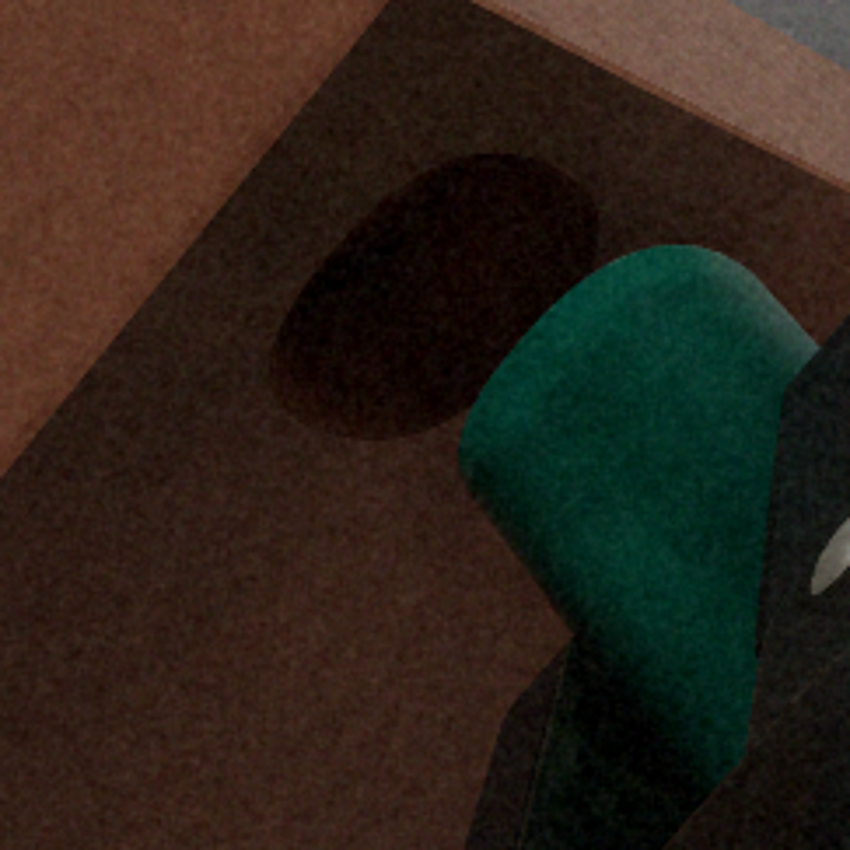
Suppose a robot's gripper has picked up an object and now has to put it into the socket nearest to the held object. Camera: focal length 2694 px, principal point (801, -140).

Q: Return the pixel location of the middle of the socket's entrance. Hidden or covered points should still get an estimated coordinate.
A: (439, 300)
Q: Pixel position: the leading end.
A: (614, 381)
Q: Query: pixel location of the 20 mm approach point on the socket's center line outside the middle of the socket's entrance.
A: (642, 557)
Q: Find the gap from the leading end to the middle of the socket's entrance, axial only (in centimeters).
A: 0.9
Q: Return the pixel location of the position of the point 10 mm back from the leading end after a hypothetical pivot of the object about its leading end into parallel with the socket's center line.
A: (720, 509)
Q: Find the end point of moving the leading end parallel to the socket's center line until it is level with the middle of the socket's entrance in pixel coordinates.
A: (529, 279)
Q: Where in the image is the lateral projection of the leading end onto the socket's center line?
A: (523, 406)
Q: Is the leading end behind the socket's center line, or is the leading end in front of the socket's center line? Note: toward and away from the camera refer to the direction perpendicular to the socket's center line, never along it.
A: Behind
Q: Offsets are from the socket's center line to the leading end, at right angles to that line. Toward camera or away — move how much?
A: 4 mm toward the camera.
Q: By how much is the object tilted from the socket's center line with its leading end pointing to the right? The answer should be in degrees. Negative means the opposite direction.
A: 0
